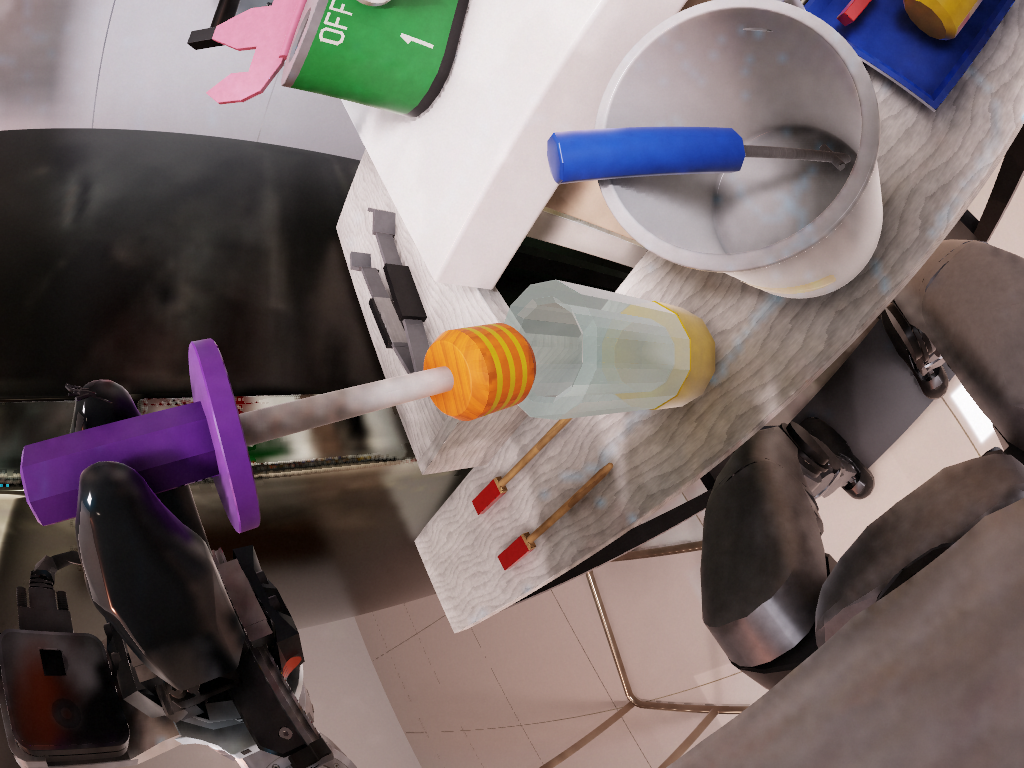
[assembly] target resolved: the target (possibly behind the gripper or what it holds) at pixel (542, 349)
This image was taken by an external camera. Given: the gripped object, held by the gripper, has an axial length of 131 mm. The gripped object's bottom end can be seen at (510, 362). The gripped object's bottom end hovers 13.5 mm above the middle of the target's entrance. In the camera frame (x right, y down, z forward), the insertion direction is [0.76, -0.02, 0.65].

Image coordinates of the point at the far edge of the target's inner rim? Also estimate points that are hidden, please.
(508, 349)
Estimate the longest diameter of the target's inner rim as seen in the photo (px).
104 px
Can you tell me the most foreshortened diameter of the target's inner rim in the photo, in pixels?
72 px
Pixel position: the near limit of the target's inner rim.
(582, 350)
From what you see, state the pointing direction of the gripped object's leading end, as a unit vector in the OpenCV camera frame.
[0.68, -0.20, 0.71]
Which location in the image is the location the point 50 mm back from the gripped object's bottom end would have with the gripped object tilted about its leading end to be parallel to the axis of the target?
(358, 361)
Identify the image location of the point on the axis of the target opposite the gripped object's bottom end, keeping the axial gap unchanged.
(511, 348)
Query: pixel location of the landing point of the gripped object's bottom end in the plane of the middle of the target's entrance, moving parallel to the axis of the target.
(541, 363)
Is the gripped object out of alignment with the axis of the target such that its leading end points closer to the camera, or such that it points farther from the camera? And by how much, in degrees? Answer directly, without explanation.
Farther, 6.2 degrees
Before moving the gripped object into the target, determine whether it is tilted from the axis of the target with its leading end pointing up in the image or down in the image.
Up
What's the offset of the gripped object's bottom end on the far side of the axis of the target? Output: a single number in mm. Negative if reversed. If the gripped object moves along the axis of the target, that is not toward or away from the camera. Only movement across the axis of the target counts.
+0.4
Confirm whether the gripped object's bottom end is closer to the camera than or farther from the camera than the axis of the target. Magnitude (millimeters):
Farther, 0.4 mm
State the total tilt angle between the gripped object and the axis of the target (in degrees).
11.7 degrees
